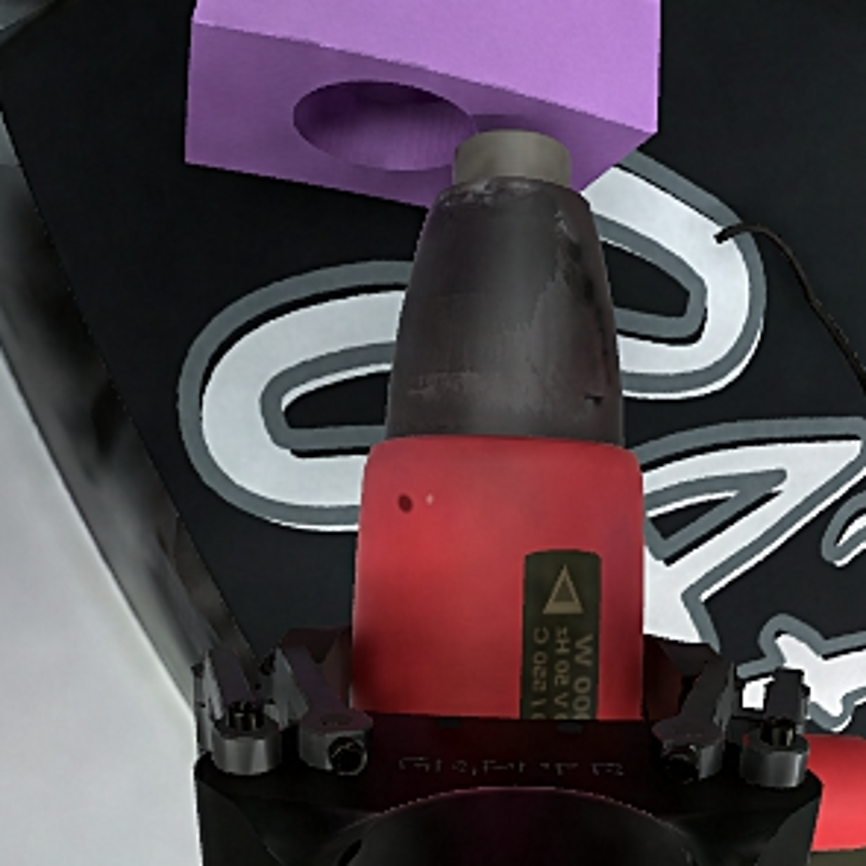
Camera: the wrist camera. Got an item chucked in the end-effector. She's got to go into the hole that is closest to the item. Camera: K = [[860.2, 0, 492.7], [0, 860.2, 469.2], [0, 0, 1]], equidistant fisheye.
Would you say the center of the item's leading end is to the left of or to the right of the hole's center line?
Right
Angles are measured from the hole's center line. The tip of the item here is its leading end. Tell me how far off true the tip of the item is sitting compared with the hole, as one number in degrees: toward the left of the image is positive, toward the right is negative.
4°
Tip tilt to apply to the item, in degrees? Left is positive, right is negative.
-4°
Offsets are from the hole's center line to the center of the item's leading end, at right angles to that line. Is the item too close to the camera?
Yes.
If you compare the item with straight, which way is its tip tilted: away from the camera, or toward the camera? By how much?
Toward the camera, 2 degrees
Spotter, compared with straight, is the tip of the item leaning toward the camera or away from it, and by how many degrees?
Toward the camera, 2°
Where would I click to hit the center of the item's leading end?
(512, 153)
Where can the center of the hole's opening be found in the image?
(384, 129)
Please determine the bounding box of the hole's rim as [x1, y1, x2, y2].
[292, 80, 478, 170]
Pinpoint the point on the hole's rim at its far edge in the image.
(385, 169)
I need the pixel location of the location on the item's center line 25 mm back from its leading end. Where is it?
(510, 238)
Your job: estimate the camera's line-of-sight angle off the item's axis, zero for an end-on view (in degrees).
65 deg
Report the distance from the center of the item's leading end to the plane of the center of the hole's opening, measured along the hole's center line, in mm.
5 mm
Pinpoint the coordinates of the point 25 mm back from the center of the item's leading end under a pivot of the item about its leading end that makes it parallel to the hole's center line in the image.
(504, 236)
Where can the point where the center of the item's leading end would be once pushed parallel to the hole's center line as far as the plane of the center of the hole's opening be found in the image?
(514, 136)
